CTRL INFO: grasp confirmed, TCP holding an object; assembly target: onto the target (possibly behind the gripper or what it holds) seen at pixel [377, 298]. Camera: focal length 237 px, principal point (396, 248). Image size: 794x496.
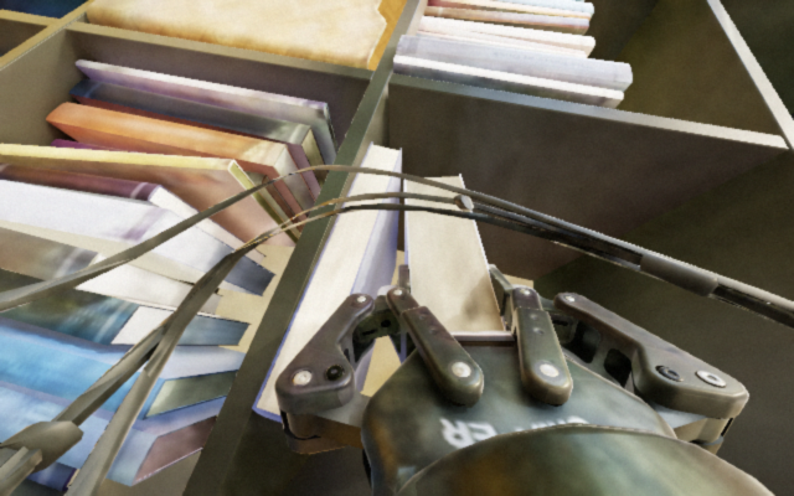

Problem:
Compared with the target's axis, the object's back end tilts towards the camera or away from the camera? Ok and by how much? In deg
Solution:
0°
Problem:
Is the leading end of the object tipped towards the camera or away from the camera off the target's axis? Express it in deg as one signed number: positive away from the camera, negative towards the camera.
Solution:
0
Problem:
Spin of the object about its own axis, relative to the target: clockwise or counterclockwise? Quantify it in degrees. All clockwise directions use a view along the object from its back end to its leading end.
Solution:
clockwise, 9°
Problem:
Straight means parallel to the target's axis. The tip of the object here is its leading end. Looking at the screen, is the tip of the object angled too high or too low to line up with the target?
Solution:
Too low
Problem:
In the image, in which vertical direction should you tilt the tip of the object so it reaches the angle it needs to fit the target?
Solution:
Up
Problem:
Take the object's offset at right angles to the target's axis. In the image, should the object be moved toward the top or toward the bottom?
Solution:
Top
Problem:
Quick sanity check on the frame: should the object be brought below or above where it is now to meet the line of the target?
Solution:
Above
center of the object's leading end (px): (407, 326)
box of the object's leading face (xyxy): [404, 174, 419, 471]
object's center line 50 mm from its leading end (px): (455, 325)
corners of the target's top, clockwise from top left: (402, 145), (396, 265), (362, 390), (306, 427)
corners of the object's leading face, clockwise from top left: (404, 174), (419, 471), (410, 443), (404, 292)
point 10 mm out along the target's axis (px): (386, 300)
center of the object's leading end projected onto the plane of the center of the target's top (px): (371, 317)
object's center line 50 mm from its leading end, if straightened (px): (455, 338)
